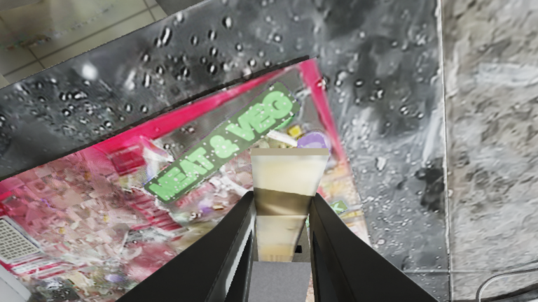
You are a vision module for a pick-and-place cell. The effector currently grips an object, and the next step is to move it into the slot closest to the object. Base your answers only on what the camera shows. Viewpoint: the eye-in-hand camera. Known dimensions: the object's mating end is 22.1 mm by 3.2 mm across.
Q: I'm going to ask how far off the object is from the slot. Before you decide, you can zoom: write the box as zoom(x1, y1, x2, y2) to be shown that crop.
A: zoom(200, 112, 390, 302)
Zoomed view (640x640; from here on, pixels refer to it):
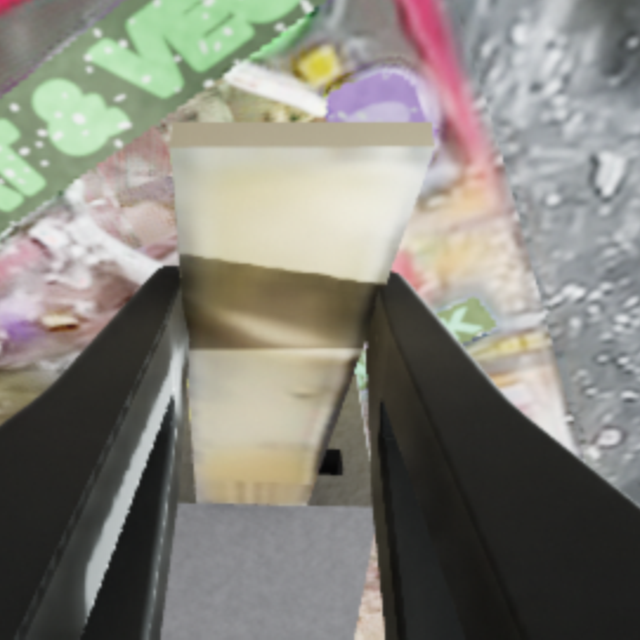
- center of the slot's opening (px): (281, 460)
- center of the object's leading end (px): (251, 497)
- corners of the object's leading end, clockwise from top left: (196, 487), (306, 490), (307, 507), (196, 503)
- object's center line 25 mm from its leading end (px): (255, 463)
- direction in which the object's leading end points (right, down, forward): [-0.01, 0.56, 0.83]
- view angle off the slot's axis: 40°
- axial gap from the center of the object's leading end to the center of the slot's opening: 1.7 mm
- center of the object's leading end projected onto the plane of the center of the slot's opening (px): (251, 502)
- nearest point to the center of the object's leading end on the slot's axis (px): (281, 455)
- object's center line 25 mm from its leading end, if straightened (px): (258, 408)

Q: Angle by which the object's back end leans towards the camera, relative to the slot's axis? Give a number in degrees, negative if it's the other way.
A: 25

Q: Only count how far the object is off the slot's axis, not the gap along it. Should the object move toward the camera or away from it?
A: away
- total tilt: 25°
